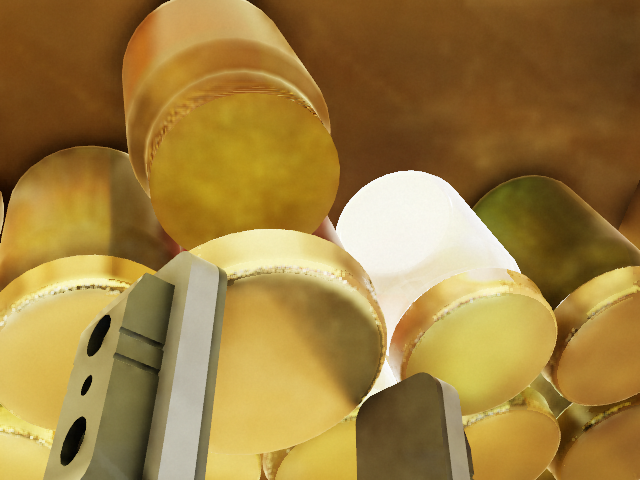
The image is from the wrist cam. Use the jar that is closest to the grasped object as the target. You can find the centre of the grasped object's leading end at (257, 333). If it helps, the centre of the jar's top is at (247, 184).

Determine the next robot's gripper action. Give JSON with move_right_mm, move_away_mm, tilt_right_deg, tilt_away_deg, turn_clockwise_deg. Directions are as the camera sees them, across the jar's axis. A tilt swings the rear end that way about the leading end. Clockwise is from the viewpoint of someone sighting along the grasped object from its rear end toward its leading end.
{"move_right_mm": 7.7, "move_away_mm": -16.4, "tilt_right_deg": 1, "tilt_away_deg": 0, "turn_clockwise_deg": 0}
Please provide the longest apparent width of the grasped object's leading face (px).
255 px
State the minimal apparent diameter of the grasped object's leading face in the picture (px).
190 px
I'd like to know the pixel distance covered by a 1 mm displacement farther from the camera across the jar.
3.9
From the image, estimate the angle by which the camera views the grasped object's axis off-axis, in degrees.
42°
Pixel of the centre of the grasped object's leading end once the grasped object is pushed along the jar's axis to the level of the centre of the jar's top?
(233, 251)
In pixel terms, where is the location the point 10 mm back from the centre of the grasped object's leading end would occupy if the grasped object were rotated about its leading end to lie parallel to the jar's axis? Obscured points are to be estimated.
(266, 367)
